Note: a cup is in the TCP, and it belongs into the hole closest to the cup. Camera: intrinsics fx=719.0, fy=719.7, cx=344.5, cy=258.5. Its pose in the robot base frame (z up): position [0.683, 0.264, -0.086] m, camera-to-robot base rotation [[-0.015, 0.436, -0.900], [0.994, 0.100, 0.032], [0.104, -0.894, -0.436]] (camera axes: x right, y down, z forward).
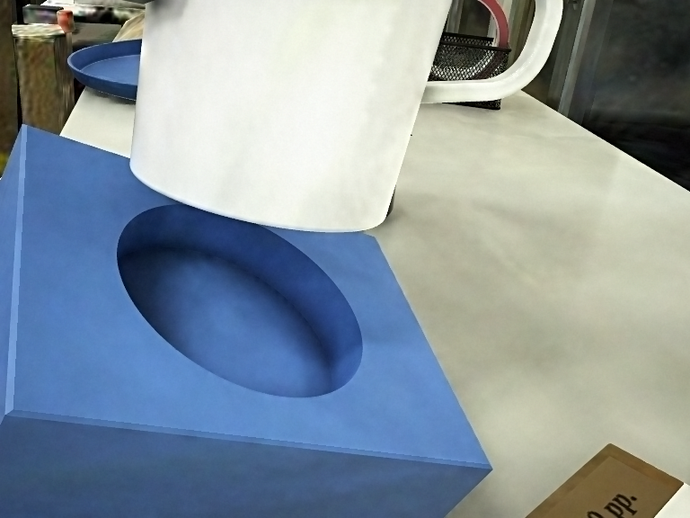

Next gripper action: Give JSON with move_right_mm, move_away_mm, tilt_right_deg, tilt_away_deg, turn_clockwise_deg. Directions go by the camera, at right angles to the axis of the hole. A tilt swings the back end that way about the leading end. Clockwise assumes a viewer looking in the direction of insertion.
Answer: {"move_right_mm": 11.0, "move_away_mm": -11.5, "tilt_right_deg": 19, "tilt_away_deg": -11, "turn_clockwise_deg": 0}
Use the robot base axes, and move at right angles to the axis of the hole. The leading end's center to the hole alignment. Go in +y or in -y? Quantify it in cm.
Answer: +y, 0.83 cm
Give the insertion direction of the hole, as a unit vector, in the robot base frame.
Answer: [-0.08, -0.43, -0.90]
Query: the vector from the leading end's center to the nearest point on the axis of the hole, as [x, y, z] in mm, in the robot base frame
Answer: [12.6, 8.3, -5.1]
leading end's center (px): (261, 189)
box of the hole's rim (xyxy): [116, 204, 362, 397]
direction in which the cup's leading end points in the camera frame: [-0.23, 0.93, 0.30]
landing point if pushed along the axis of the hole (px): (225, 249)
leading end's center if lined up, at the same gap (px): (287, 231)
